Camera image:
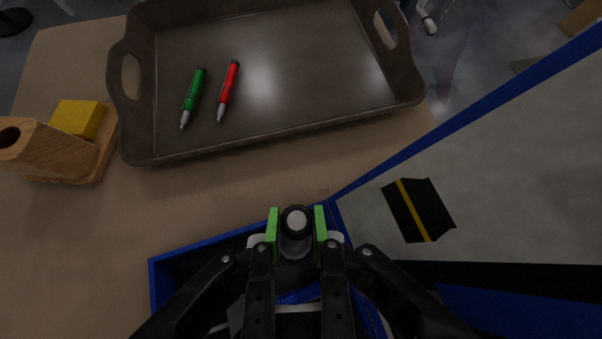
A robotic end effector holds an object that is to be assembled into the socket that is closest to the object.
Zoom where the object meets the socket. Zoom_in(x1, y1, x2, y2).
zoom_in(260, 190, 360, 290)
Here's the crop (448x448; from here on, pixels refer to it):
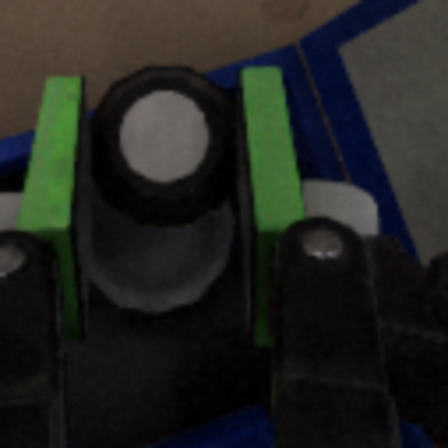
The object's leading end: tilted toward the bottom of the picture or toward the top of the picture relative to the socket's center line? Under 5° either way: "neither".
neither
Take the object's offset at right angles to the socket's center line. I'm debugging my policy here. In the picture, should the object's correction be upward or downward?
Downward
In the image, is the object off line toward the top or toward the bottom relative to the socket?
Toward the top
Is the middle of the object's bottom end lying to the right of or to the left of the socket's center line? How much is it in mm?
4.2 mm right
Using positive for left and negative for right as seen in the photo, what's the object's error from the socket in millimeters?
-4.2 mm
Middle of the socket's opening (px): (153,225)
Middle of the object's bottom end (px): (167,152)
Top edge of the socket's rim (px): (154,156)
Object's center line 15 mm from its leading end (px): (165,143)
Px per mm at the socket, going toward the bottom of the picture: 4.4
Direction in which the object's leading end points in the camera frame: [0.00, 0.38, 0.93]
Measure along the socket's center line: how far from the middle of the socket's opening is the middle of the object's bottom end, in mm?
Hard to tell when looking along the axis: about 35 to 58 mm. A look from the side would help.
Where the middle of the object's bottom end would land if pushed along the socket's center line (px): (171,161)
